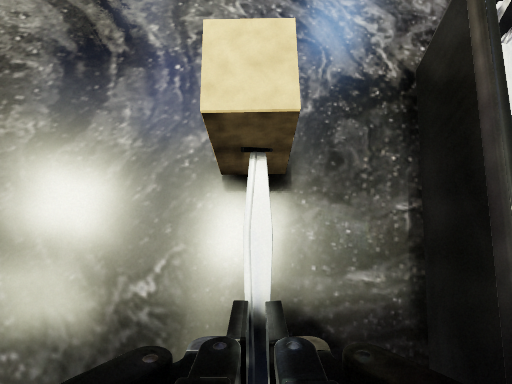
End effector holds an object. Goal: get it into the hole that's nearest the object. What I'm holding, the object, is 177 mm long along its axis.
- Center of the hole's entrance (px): (256, 149)
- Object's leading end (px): (258, 152)
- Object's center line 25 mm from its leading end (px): (257, 207)
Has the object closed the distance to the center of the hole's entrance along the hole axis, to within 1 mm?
Yes
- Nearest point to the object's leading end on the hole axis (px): (256, 151)
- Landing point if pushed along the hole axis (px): (258, 150)
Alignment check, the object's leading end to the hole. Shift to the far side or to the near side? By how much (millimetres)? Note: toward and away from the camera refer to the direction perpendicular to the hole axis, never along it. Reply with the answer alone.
0.8 mm to the near side
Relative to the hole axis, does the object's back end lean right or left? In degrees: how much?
1° left
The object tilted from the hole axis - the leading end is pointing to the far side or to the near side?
Near side
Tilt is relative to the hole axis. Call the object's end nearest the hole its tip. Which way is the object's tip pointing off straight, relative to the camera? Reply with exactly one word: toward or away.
toward
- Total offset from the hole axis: 1.0 mm
